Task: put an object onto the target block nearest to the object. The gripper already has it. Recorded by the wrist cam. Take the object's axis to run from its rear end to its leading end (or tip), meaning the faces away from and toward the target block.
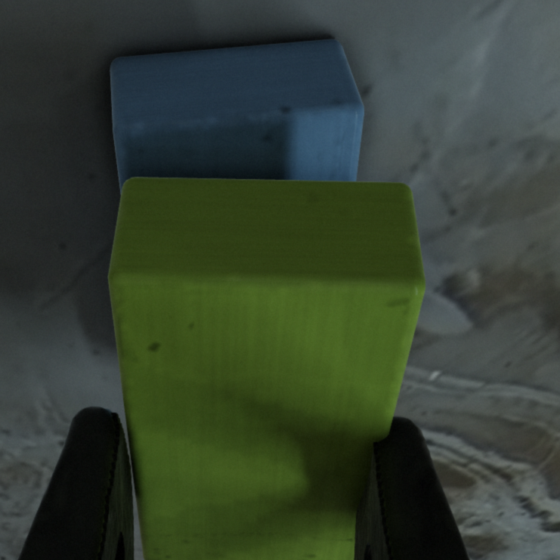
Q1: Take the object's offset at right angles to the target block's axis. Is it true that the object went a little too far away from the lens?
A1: No

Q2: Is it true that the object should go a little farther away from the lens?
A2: Yes

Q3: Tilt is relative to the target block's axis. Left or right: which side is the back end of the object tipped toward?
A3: Left

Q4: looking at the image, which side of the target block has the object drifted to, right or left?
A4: right

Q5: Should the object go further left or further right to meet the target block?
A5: left

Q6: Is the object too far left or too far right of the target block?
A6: right
